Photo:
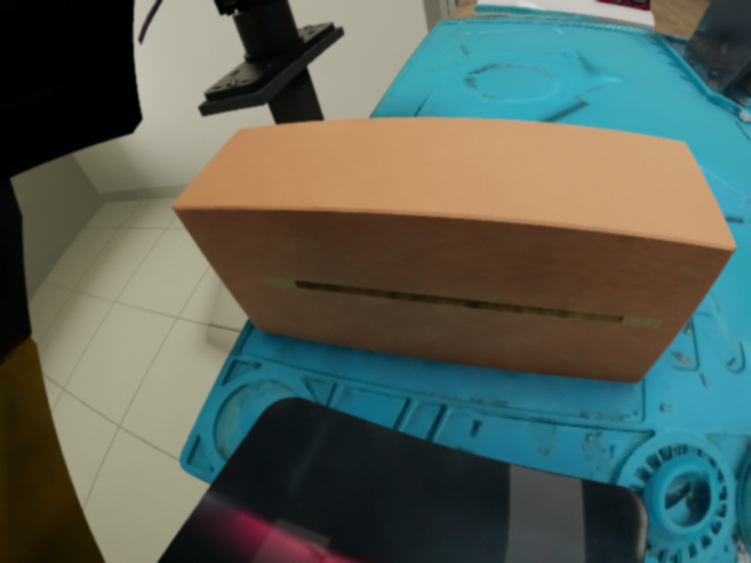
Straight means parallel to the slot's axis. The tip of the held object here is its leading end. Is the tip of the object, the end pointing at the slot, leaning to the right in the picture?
Yes
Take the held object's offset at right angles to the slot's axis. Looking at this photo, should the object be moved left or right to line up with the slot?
It should be moved left.
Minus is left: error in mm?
7.0 mm
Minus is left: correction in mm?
-7.0 mm
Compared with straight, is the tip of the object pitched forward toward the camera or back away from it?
The tip is pitched back away from the camera.
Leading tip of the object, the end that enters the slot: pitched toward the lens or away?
Away
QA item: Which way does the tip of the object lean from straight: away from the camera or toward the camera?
The tip leans 12° away from the camera.
